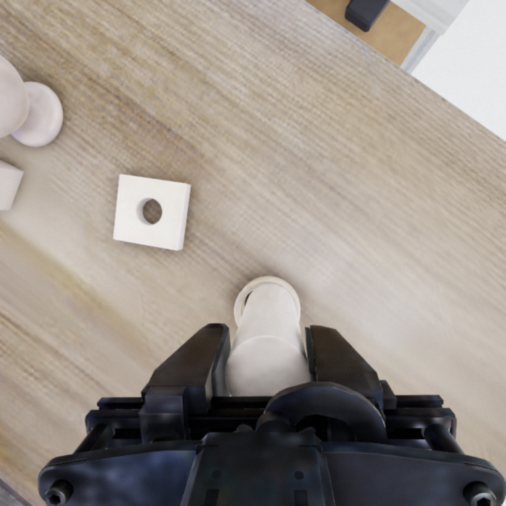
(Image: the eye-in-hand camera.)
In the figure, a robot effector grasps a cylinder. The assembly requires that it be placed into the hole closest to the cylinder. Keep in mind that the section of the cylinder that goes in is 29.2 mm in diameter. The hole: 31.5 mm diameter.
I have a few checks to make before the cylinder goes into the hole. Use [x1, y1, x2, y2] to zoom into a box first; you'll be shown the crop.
[190, 230, 370, 410]
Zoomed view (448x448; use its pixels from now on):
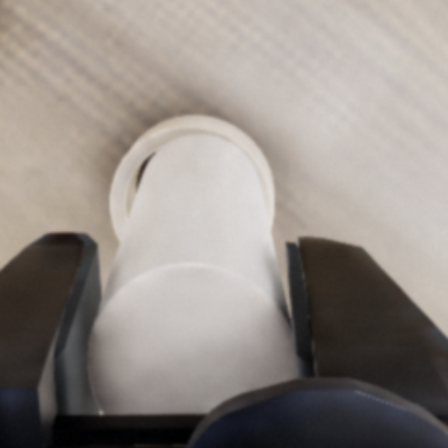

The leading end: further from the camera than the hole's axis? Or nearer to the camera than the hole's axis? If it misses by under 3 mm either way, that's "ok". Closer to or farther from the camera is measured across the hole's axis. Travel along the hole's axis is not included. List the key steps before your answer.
Leading end at (200, 193), hole at (190, 207)
Gap along the axis ≈ 3.4 mm
Pushed straight in, it lands at (201, 189)
Its miss has a component of 20.4 px nearer to the camera
Scale that way ≈ 3.94 px/mm
Offset = 20.4 / 3.94 = 5.2 mm
Answer: nearer

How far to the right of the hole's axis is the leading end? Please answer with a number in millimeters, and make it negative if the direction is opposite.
+1.1

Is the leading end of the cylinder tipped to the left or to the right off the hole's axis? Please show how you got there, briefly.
Leading end at (200, 193)
50 mm back along its center line: (195, 266)
If it were straight, that would be at (175, 264)
The difference has a component of 19.3 px to the right
At about 5.48 px/mm, that's 19.3 / 5.48 = 3.5 mm
Its back end leans asin(3.5 / 50) = 4° that way, so its leading end points to the left
Answer: left

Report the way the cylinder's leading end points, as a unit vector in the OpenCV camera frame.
[0.07, -0.11, 0.99]
